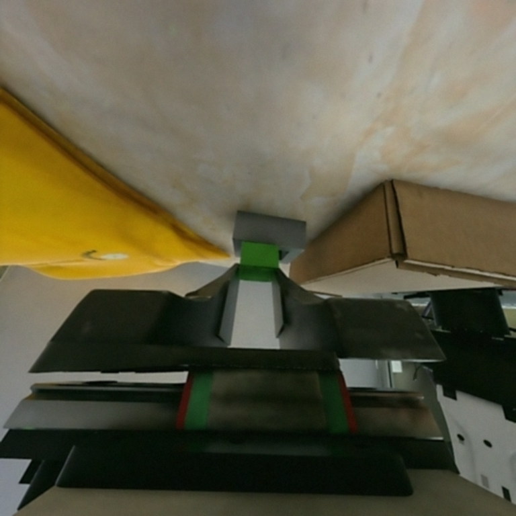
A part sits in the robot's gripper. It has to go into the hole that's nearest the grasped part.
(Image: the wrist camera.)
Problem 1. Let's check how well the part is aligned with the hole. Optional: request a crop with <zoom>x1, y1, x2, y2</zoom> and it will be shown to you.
<zoom>220, 190, 330, 300</zoom>
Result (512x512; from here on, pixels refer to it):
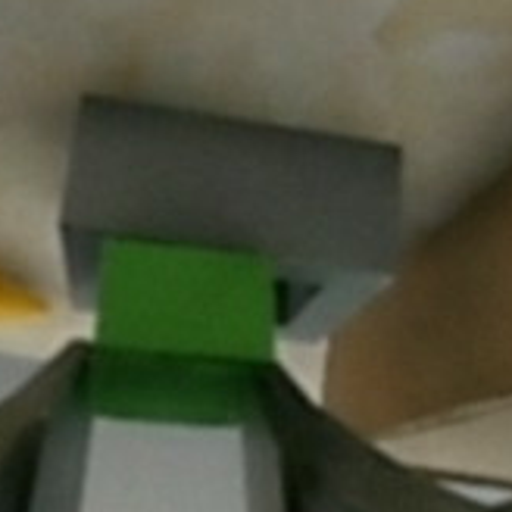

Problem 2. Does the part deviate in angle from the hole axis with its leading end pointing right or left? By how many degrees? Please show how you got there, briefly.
Leading end at (176, 292)
20 mm back along its center line: (173, 380)
If it were straight, that would be at (163, 388)
The difference has a component of 9.6 px right
At about 5.15 px/mm, that's 9.6 / 5.15 = 1.9 mm
Its rear end leans asin(1.9 / 20) = 5° that way, so its leading end points left
Answer: 5° left

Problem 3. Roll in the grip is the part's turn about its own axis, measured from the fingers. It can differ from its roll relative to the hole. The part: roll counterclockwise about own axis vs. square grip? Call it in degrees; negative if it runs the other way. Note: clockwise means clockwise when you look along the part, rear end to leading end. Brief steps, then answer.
Across its leading end, its midline runs from (99, 284) to (251, 300)
Square in the fingers, that would run from (99, 291) to (253, 294)
So it's rolled about 9° clockwise
Answer: -9

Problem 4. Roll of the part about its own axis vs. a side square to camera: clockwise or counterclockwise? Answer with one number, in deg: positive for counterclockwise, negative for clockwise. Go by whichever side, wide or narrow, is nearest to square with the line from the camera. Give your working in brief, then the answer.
Across its leading end, its midline runs from (99, 284) to (251, 300)
Square to the camera, that would run from (99, 290) to (252, 295)
So it's rolled about 8° clockwise
Answer: -8

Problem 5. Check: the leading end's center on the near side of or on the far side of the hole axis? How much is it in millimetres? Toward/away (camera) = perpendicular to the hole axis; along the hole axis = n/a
16.8 mm to the near side

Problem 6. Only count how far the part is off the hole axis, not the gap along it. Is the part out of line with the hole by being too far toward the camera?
Yes

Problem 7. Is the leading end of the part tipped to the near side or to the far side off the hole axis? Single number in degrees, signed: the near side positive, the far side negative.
-14

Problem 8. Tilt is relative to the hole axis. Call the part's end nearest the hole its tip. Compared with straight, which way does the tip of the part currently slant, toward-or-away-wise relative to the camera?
Away from the camera
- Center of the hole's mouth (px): (232, 298)
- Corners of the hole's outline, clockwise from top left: (165, 261), (326, 285), (286, 328), (154, 309)
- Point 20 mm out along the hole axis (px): (223, 383)
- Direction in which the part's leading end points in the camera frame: [0.02, -0.86, 0.52]
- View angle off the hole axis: 71°
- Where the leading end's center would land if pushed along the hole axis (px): (179, 266)
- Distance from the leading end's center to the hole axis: 20.8 mm
